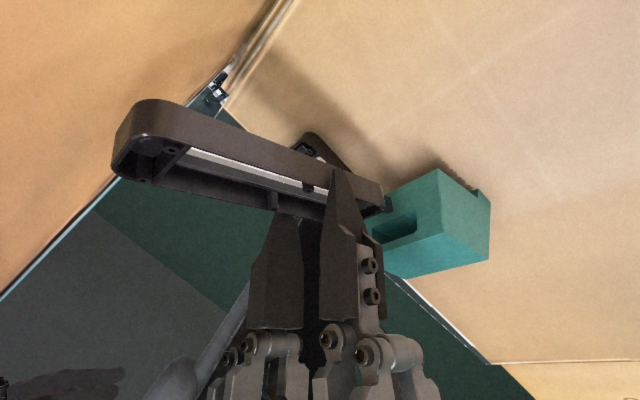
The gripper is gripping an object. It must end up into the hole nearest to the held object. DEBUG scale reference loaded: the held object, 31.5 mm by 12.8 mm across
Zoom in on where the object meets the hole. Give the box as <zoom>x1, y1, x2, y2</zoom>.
<zoom>130, 80, 440, 390</zoom>
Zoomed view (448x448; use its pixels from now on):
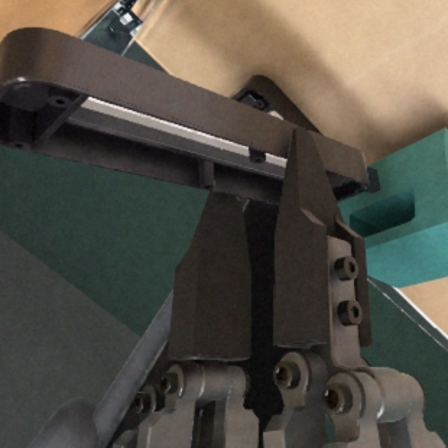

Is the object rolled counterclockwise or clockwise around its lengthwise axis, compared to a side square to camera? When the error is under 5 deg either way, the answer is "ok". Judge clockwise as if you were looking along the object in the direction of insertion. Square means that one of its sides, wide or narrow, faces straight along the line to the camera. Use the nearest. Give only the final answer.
Counterclockwise

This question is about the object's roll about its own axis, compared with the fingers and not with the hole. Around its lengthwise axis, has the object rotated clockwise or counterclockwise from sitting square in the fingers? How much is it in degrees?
1 deg counterclockwise

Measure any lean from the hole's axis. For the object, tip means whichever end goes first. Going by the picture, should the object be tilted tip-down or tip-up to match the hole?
tip-down

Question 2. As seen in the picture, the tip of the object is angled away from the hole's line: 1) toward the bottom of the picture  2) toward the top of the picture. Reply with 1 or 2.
2

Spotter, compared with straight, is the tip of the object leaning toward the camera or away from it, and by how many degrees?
Away from the camera, 15°

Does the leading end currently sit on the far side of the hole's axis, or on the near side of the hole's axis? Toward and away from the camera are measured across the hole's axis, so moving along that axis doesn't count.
Far side

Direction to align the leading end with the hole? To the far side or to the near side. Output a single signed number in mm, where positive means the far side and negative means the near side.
-3.5

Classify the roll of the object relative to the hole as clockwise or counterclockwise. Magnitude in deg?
1 deg counterclockwise

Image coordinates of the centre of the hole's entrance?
(380, 216)

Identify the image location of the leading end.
(353, 190)

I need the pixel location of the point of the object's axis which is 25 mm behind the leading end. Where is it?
(309, 177)

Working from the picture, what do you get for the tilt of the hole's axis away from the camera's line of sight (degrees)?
48

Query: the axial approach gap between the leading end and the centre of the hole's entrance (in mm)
14.7

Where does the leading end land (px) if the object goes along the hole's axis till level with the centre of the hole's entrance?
(379, 205)

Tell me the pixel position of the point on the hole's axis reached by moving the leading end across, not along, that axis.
(353, 201)
